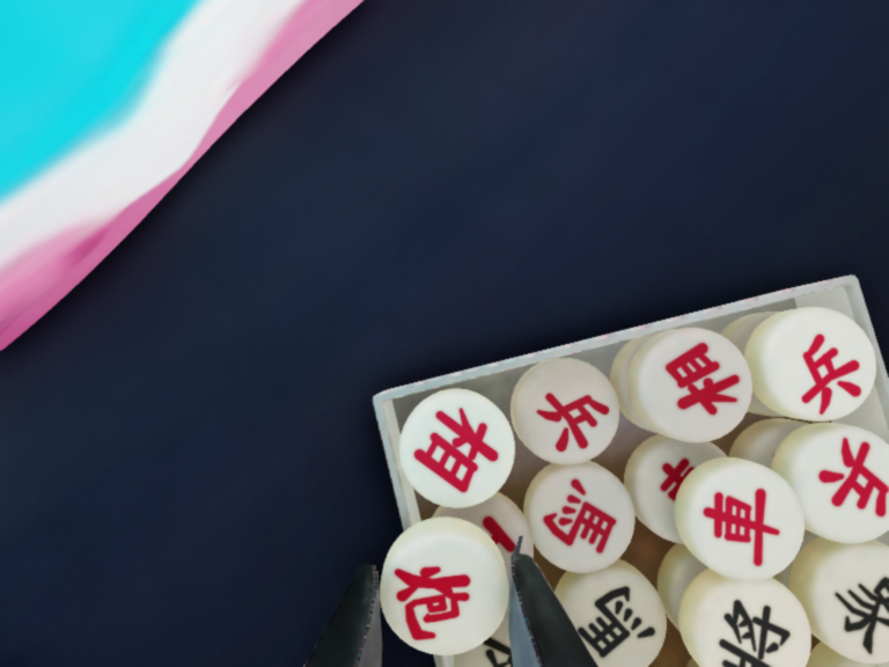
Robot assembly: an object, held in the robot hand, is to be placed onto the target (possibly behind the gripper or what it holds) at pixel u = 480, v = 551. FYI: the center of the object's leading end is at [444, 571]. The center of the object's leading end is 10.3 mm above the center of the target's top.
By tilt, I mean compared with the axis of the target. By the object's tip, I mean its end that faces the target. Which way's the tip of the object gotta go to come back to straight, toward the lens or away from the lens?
Away

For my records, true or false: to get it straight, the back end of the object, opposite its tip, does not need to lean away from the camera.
True

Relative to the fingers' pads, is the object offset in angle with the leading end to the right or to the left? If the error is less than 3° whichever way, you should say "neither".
neither
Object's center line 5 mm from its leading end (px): [444, 585]
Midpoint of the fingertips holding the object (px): [445, 579]
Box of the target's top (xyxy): [426, 497, 534, 607]
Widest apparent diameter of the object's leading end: 120 px
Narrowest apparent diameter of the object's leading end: 113 px
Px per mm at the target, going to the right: 4.1
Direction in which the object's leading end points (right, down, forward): [0.00, -0.09, 1.00]
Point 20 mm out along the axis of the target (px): [487, 591]
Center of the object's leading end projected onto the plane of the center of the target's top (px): [444, 552]
